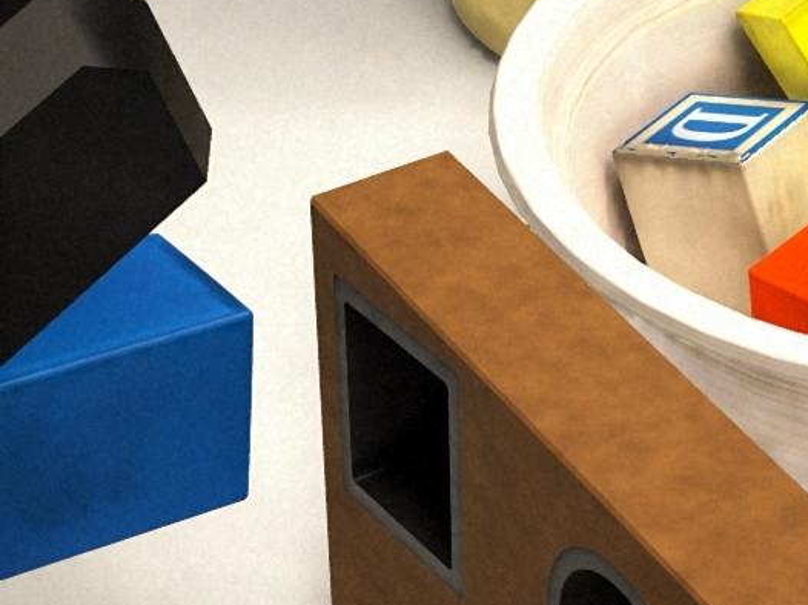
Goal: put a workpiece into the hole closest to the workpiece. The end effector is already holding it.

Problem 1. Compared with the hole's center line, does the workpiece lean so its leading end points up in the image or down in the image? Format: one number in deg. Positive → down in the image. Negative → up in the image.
2

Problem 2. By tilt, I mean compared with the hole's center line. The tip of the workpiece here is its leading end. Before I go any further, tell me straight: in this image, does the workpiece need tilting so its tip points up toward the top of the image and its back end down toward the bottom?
Yes

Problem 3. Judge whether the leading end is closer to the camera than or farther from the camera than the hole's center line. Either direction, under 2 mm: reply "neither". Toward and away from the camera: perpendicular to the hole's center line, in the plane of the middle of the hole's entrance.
Closer

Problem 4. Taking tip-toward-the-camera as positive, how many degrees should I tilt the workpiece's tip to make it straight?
5 degrees

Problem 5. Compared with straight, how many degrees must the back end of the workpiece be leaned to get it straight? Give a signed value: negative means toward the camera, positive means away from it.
+5°
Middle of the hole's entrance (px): [397, 434]
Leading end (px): [207, 363]
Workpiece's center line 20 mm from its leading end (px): [79, 402]
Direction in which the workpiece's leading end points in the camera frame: [0.82, -0.26, 0.50]
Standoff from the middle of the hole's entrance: 25.3 mm
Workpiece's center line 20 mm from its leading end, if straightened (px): [78, 409]
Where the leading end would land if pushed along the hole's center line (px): [364, 307]
